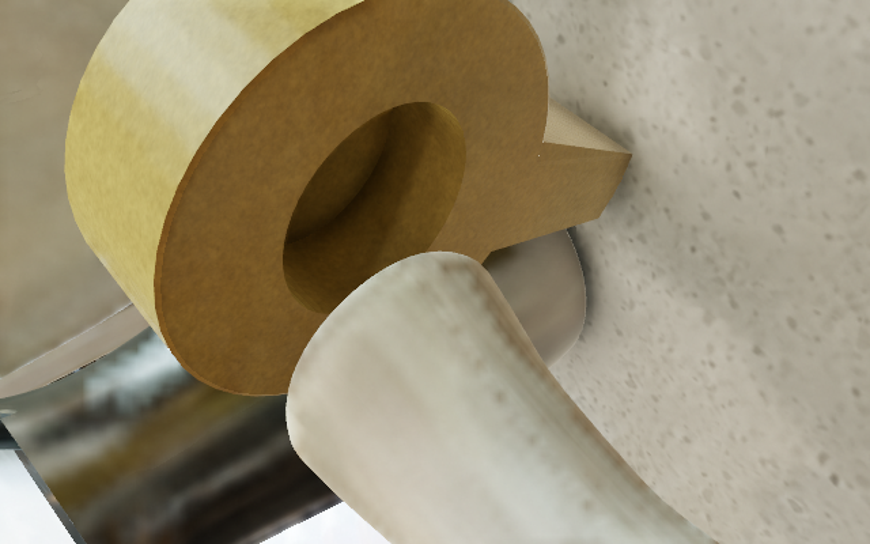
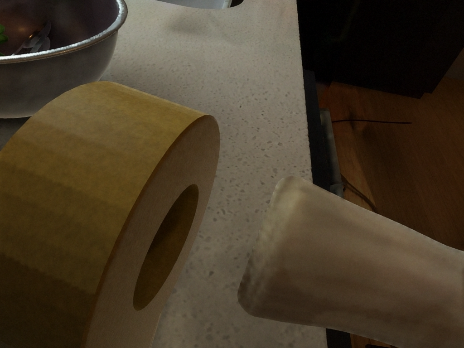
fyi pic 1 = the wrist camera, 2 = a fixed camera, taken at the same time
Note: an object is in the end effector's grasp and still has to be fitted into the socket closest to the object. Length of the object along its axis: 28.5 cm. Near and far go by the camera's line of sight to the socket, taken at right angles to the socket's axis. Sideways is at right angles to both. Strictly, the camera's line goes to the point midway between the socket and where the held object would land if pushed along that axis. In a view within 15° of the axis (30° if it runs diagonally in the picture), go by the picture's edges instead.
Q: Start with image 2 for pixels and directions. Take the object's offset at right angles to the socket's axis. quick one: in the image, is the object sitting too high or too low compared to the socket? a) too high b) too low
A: a

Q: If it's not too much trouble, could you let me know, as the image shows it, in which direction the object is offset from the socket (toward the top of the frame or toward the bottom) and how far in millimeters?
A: Toward the top of the frame, 13 mm

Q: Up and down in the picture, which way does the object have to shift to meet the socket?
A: Down

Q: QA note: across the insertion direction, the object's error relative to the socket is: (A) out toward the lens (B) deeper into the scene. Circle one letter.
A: A
